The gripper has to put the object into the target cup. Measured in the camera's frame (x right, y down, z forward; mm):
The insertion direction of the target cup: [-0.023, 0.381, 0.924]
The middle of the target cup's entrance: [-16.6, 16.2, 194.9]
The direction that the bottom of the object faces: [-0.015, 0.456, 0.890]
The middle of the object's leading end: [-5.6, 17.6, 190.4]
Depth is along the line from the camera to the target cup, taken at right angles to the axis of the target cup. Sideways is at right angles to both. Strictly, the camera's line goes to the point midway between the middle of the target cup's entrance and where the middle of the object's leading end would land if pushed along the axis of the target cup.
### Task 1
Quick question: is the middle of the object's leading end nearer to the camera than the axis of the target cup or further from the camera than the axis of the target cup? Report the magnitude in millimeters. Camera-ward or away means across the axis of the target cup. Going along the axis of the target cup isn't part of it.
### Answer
4.2 mm nearer
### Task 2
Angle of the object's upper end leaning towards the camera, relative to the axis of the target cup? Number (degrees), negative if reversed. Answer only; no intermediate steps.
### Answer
-5
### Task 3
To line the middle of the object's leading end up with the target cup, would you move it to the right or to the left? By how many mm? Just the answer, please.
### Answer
10.5 mm left
